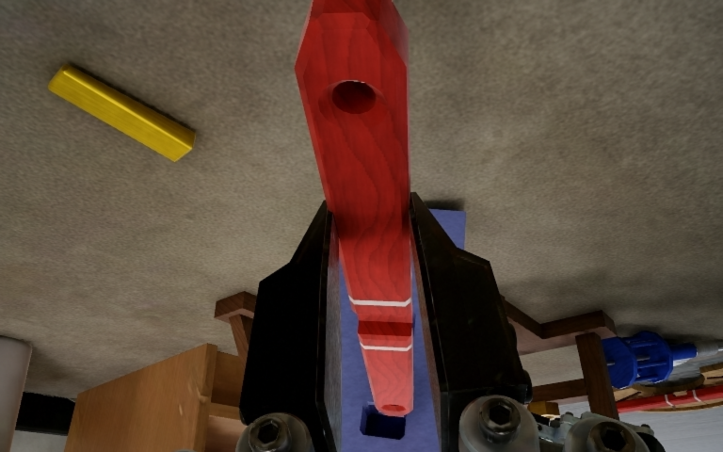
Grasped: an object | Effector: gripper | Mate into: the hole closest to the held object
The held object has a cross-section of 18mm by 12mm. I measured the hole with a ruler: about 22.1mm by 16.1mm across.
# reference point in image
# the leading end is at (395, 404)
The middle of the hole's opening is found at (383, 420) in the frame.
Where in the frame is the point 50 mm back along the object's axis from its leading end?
(391, 372)

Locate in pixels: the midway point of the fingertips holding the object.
(370, 201)

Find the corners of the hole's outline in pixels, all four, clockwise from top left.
(363, 400), (407, 406), (403, 440), (359, 434)

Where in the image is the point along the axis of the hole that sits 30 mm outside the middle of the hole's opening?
(380, 407)

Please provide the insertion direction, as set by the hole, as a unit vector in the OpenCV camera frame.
[0.08, 0.50, 0.86]

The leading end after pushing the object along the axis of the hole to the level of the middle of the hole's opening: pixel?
(395, 405)

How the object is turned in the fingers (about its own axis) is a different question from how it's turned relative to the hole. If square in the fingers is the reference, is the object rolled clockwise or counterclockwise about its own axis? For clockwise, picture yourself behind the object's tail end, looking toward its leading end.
clockwise

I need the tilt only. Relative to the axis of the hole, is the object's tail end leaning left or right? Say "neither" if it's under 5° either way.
neither

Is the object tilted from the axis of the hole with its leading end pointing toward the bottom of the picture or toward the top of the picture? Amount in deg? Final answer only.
down, 3°

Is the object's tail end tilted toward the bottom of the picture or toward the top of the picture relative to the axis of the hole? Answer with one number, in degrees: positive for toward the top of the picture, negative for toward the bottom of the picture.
3

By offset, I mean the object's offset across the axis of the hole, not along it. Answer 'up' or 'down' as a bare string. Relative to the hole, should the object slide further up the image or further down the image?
down
